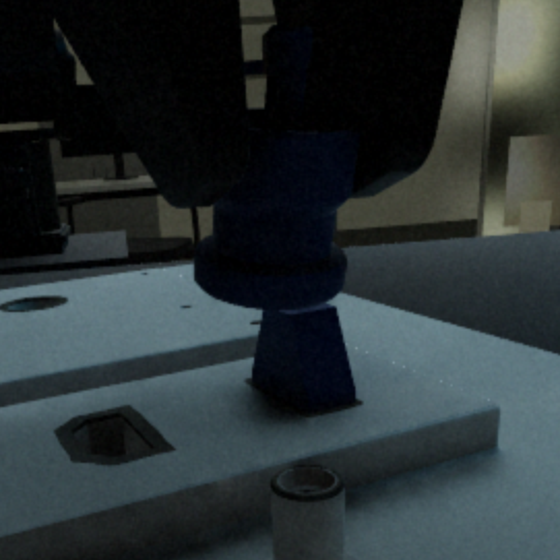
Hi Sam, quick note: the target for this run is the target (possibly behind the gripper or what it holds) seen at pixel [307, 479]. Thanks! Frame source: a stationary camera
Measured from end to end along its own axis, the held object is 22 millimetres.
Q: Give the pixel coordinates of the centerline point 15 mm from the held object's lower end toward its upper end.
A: (282,117)

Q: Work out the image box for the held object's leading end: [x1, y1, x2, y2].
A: [193, 258, 343, 312]

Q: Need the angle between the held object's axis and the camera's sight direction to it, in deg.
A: 70

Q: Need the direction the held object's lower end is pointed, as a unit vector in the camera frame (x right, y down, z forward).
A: [-0.04, 0.85, 0.52]

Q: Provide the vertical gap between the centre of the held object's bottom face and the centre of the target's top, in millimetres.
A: 23.2

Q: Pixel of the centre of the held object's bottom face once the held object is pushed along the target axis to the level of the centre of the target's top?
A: (276,494)

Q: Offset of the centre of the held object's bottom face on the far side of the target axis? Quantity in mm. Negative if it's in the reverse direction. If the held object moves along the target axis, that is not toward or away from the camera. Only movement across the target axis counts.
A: -3.4

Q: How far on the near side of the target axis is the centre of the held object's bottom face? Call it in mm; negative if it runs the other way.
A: 3.4

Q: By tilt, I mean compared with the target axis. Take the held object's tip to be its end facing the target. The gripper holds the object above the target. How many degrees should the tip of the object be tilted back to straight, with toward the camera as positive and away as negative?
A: +9°

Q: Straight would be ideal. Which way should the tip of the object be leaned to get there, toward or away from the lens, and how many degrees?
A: Toward the lens, 9°

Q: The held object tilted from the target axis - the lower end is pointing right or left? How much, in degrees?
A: 7 degrees left

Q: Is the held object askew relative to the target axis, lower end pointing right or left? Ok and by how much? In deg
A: 7 degrees left
